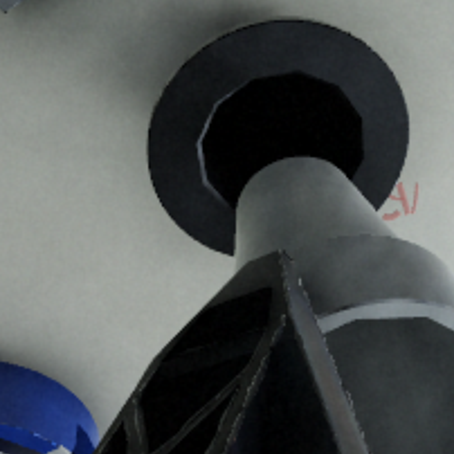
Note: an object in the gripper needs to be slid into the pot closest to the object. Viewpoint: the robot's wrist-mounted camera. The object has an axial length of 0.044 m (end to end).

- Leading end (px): (295,208)
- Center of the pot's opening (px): (282,151)
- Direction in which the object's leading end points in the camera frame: [-0.16, -0.47, 0.87]
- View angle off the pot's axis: 28 degrees
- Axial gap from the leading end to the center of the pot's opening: 1.63 cm
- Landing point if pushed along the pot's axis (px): (278,164)
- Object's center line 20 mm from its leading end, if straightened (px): (323,279)
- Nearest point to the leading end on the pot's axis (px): (300,193)
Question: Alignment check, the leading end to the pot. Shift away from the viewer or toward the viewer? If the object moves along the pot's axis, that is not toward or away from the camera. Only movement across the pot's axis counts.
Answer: Toward
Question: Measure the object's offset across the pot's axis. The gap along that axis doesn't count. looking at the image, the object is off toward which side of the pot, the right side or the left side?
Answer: the left side
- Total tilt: 2 degrees
